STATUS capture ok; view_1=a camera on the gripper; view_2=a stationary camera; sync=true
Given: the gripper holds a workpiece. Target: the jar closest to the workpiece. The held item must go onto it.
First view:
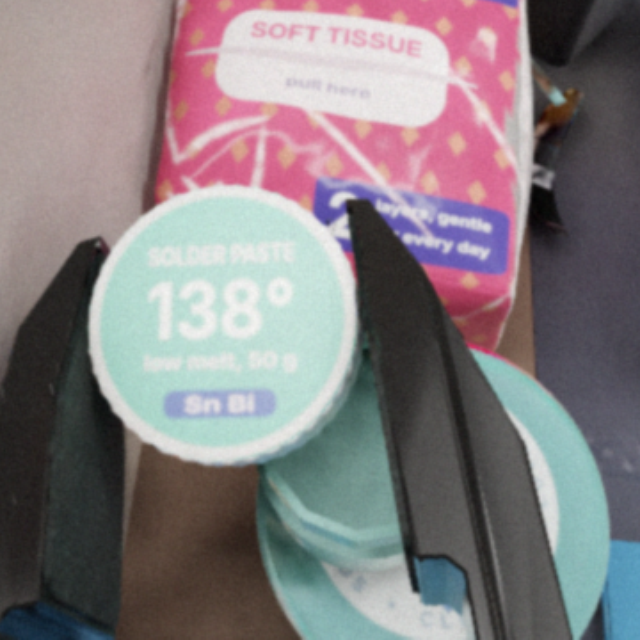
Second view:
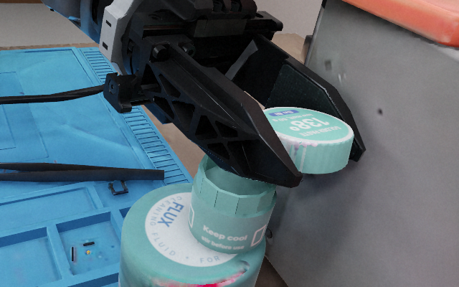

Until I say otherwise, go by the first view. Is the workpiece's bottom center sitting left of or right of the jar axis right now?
Left
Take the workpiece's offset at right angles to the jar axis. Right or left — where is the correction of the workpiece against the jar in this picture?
Right
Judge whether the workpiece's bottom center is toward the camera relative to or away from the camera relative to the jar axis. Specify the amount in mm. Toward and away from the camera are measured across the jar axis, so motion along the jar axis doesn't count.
Away, 13.4 mm
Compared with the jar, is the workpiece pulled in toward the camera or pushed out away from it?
Pushed out
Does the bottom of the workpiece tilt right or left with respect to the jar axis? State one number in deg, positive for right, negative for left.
5.2
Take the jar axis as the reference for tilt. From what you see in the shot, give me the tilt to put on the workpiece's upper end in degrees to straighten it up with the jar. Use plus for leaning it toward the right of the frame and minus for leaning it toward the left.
5.2°
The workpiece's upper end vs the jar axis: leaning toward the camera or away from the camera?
Toward
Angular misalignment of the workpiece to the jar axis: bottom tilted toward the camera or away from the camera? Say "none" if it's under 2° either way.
Away
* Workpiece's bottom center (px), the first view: (235, 329)
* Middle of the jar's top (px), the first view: (363, 425)
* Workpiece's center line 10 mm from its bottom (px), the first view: (223, 318)
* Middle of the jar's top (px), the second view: (239, 170)
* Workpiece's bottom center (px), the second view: (298, 151)
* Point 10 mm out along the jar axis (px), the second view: (244, 150)
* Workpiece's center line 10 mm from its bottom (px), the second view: (303, 128)
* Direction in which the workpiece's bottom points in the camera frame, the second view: [-0.11, 0.91, 0.39]
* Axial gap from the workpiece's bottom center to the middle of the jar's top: 11.9 mm
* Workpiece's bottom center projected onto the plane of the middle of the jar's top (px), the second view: (291, 175)
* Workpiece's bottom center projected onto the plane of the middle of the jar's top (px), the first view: (243, 355)
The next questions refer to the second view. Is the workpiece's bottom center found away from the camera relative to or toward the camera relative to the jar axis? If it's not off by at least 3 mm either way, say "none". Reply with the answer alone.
Away
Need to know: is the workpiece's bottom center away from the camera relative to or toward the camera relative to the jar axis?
Away
